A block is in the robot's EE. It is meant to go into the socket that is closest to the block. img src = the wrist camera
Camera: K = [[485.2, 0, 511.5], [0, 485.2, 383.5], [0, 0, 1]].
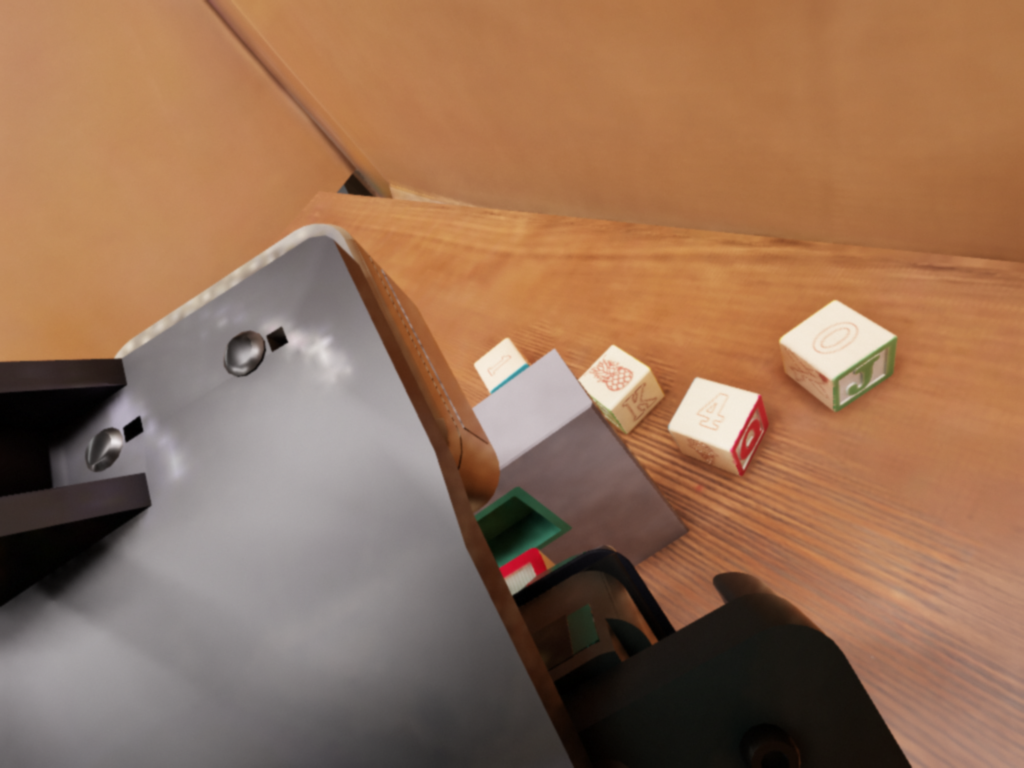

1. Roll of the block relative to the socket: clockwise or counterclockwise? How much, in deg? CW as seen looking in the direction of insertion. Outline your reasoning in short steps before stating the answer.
Across its leading end, its midline runs from (478, 609) to (555, 562)
Matched to the socket, that would run from (480, 610) to (553, 561)
So it's rolled about 4° clockwise
=> 4° clockwise
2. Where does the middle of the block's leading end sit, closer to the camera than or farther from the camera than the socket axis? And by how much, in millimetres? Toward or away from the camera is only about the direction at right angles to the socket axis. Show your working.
Leading end at (516, 585), socket at (499, 541)
Gap along the axis ≈ 18.2 mm
Pushed straight in, it lands at (498, 537)
Its miss has a component of 3.9 px closer to the camera
Scale that way ≈ 1.44 px/mm
Offset = 3.9 / 1.44 = 2.7 mm
=> 2.7 mm closer
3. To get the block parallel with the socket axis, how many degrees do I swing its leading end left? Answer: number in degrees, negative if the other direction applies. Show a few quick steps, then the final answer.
Leading end at (516, 585)
10 mm back along its center line: (527, 615)
If it were straight, that would be at (528, 615)
The difference has a component of 0.3 px left
At about 3.3 px/mm, that's 0.3 / 3.3 = 0.1 mm
Its tail end leans asin(0.1 / 10) = 1° that way, so its leading end points right
=> 1
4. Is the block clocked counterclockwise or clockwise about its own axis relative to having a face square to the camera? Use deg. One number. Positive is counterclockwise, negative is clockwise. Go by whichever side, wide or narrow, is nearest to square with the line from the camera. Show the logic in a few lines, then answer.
Across its leading end, its midline runs from (478, 609) to (555, 562)
Square to the camera, that would run from (473, 604) to (558, 567)
So it's rolled about 17° counterclockwise
=> 17
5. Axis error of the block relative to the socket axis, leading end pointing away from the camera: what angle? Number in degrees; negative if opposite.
3
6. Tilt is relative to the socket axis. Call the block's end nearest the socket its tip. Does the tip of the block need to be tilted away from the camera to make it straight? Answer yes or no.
no
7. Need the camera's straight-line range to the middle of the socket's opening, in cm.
17.9 cm
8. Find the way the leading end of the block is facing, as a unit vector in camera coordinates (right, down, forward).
[-0.32, -0.59, 0.74]
